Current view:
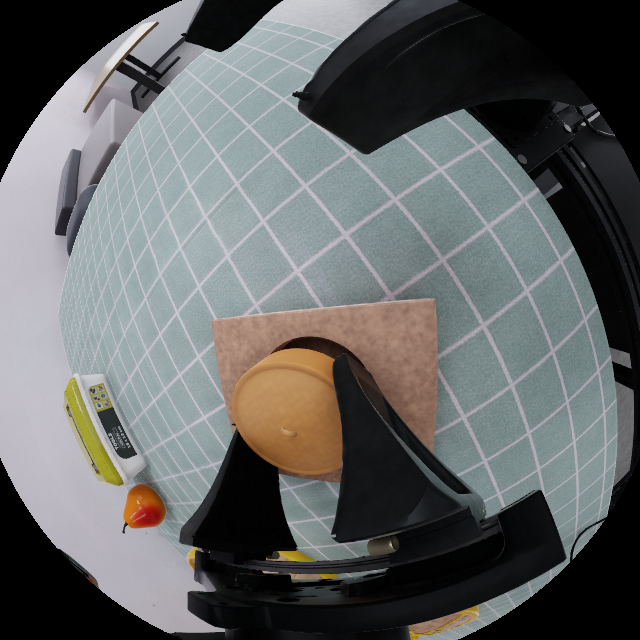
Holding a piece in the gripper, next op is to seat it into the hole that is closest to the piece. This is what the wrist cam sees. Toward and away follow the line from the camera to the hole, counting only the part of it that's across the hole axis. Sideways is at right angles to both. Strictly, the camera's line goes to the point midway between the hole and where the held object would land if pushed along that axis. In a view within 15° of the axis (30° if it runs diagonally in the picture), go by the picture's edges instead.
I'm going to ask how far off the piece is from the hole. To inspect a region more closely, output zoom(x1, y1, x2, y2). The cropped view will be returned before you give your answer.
zoom(200, 280, 400, 480)
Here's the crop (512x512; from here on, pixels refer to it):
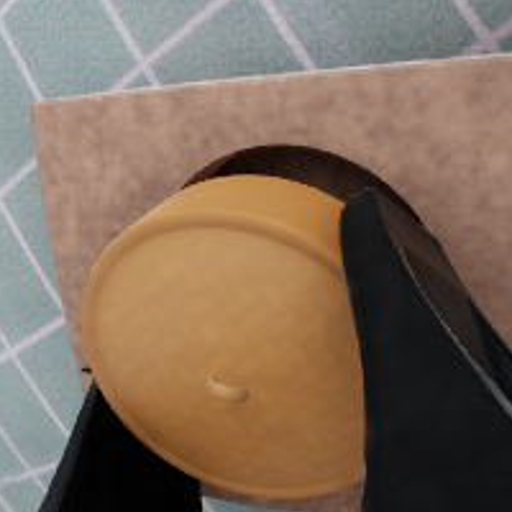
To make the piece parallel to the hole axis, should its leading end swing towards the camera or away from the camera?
away
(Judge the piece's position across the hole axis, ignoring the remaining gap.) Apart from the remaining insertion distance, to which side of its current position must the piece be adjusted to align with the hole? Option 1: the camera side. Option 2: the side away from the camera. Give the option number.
1
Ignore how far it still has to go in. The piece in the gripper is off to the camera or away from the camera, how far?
Away from the camera, 4.2 mm.
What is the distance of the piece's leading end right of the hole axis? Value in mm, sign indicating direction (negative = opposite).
-0.2
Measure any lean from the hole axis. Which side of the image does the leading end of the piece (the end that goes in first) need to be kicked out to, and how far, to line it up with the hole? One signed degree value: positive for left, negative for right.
-6°
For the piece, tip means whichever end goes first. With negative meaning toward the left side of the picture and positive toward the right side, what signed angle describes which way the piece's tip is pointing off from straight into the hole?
-6°
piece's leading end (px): (265, 325)
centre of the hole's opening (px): (289, 299)
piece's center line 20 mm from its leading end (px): (230, 384)
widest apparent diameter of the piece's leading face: 314 px
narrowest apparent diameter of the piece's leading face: 253 px
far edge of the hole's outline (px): (210, 387)
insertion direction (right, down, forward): [0.30, -0.09, 0.95]
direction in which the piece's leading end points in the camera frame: [0.24, -0.19, 0.95]
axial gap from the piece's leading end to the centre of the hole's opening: 6.3 mm
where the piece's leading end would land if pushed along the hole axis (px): (277, 312)
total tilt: 7 degrees
